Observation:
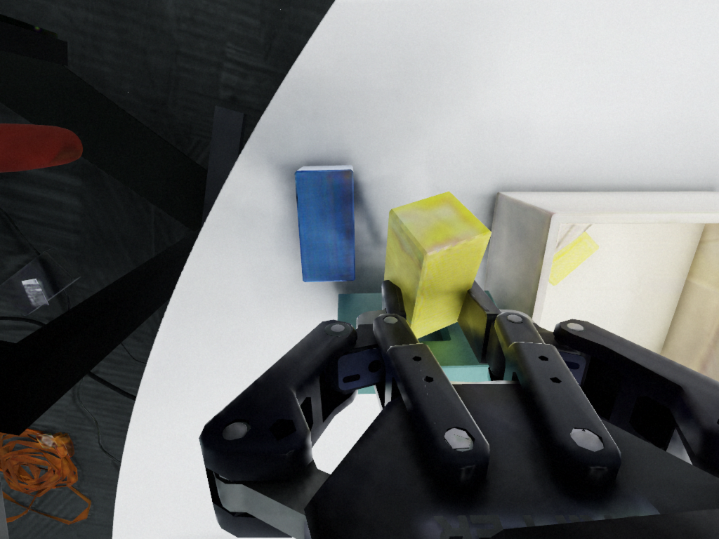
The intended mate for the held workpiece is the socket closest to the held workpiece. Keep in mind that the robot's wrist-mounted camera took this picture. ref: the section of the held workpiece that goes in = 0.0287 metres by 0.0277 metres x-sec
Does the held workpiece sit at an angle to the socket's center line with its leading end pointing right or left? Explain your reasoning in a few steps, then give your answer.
Leading end at [419, 310]
50 mm back along its center line: [434, 238]
If it were straight, that would be at [429, 219]
The difference has a component of 6.6 px right
At about 2.49 px/mm, that's 6.6 / 2.49 = 2.7 mm
Its tail end leans asin(2.7 / 50) = 3° that way, so its leading end points left
Final answer: left
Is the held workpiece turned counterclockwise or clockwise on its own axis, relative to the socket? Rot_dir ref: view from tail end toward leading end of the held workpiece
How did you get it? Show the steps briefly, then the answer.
Across its leading end, its midline runs from [394, 320] to [444, 300]
Matched to the socket, that would run from [391, 311] to [448, 309]
So it's rolled about 23° counterclockwise
Final answer: counterclockwise
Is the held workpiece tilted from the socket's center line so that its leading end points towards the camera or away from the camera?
away
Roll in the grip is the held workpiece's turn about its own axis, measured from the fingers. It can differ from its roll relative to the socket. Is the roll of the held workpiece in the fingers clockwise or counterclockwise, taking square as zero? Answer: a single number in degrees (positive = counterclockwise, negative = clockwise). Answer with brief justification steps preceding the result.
Across its leading end, its midline runs from [394, 320] to [444, 300]
Square in the fingers, that would run from [391, 310] to [448, 310]
So it's rolled about 24° counterclockwise
Final answer: 24
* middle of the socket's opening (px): [414, 320]
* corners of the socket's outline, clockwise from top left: [382, 302], [438, 301], [451, 340], [387, 342]
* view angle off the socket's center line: 49°
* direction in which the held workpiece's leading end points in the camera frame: [0.01, 0.66, 0.75]
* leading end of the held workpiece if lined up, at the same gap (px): [415, 310]
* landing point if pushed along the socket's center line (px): [418, 320]
